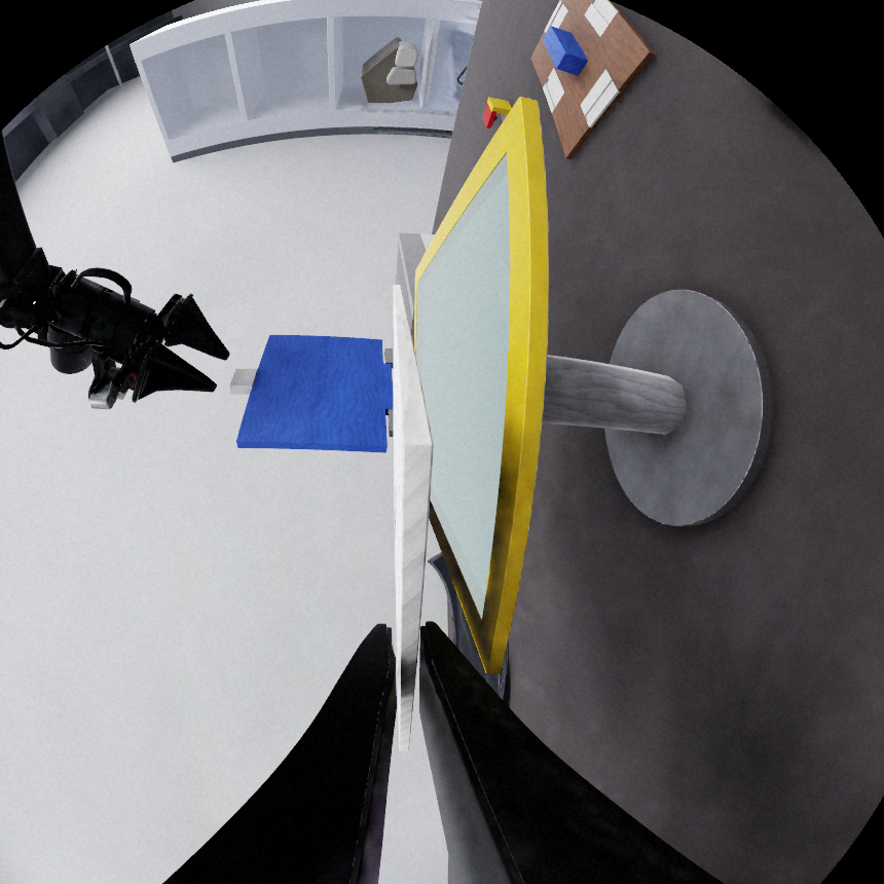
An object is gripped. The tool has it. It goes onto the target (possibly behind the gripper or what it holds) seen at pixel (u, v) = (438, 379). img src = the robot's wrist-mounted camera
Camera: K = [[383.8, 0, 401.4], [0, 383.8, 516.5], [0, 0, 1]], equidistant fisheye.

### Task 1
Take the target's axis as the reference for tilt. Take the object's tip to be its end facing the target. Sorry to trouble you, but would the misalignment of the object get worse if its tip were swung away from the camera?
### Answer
No

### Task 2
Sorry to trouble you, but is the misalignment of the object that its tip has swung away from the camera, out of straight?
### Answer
No

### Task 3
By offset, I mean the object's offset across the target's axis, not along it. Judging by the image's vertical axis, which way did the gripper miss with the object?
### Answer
Down
